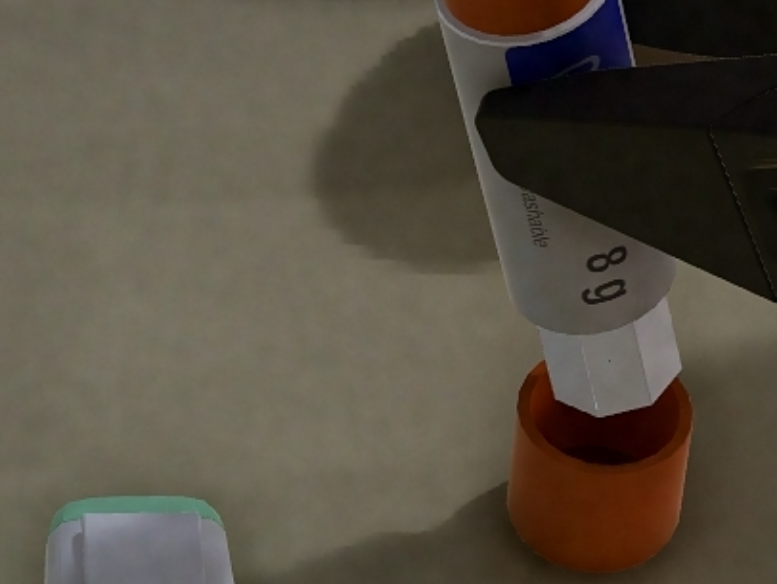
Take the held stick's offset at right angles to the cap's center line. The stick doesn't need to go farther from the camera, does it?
No, it doesn't.
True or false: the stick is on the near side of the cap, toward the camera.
False
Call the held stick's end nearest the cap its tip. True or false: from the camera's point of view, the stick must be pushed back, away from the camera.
False
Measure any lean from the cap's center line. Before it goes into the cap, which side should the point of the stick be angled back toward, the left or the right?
It should be angled back toward the left.
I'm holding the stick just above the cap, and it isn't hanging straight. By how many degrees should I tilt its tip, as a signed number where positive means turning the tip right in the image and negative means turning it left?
-14°
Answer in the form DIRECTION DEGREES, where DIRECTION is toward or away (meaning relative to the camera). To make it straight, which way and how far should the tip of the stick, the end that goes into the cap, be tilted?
toward 2
